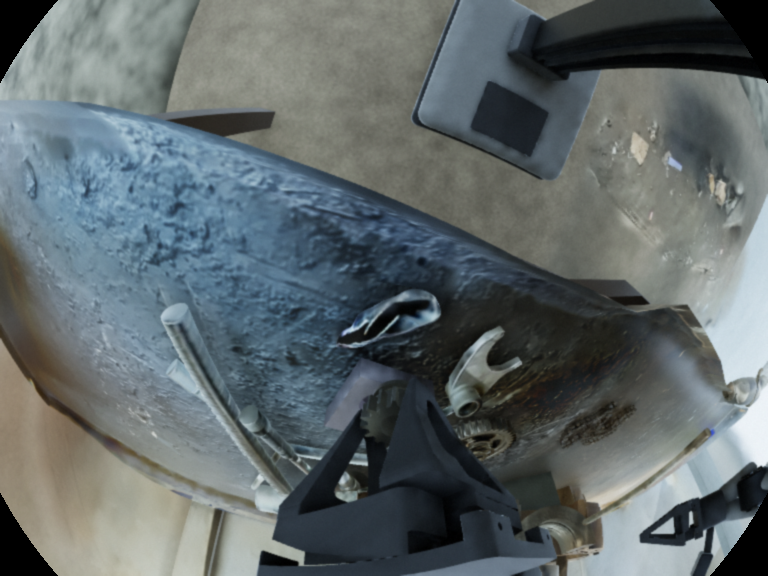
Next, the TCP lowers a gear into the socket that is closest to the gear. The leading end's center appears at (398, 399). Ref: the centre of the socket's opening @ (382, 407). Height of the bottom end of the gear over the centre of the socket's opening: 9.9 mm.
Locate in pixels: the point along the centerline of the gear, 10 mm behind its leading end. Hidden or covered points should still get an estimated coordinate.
(397, 411)
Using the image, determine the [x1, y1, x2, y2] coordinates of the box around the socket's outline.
[359, 393, 406, 419]
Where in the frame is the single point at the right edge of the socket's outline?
(406, 406)
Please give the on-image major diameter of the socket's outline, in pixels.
47
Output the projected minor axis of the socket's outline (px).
26
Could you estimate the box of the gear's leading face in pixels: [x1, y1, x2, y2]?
[372, 379, 424, 416]
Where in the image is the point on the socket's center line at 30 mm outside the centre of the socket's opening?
(382, 447)
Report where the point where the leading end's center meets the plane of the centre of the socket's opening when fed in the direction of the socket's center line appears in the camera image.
(397, 386)
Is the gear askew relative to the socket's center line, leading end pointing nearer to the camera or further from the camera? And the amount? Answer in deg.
11° further
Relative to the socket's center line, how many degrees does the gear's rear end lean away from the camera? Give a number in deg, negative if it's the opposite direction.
-11
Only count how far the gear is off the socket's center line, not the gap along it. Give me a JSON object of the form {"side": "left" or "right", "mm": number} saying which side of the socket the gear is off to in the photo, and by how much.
{"side": "right", "mm": 10}
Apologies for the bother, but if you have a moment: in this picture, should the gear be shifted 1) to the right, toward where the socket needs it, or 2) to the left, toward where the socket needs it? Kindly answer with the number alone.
2
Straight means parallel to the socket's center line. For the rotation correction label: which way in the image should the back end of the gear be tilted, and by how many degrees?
Right, 4°
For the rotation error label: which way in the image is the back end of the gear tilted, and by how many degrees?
Left, 4°
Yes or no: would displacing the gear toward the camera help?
No
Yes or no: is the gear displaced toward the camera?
Yes
